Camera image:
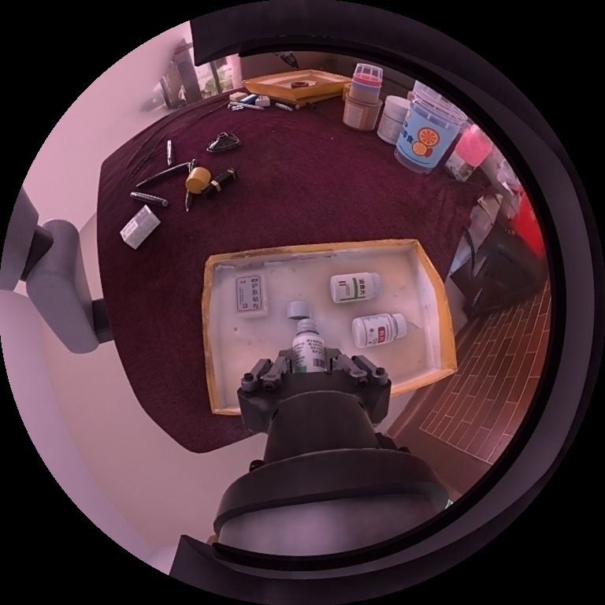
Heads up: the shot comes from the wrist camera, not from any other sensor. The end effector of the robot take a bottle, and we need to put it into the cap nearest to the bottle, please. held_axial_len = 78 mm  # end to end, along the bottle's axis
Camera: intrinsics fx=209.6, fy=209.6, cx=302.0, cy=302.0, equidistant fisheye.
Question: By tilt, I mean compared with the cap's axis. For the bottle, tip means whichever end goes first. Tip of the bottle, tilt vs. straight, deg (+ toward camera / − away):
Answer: -24°
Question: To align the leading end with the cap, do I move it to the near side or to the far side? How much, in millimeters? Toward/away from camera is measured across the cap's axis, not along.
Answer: Hard to tell from this view: somewhere between 16.0 mm to the near side and 13.0 mm to the far side. I'd look again from closer, or from another side.
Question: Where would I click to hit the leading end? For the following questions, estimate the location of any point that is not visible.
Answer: [307, 323]
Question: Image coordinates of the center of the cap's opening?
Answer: [299, 317]
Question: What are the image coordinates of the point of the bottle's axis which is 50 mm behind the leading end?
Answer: [309, 364]
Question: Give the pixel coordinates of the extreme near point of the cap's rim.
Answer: [298, 316]
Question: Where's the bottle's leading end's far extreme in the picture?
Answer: [307, 328]
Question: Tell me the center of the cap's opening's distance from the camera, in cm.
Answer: 24.8 cm
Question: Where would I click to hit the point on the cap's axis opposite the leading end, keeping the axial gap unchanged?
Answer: [299, 324]
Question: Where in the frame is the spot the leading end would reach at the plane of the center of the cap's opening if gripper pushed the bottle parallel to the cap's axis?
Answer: [306, 316]
